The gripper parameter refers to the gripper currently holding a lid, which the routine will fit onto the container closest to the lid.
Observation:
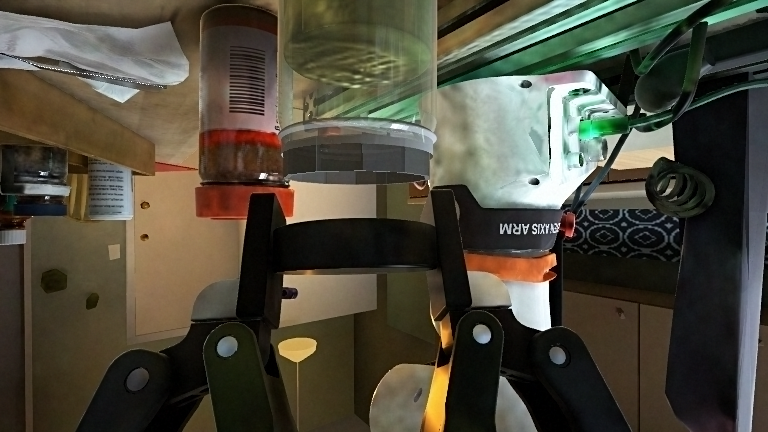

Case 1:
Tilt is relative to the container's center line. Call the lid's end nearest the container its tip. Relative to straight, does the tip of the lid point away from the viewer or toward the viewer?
away
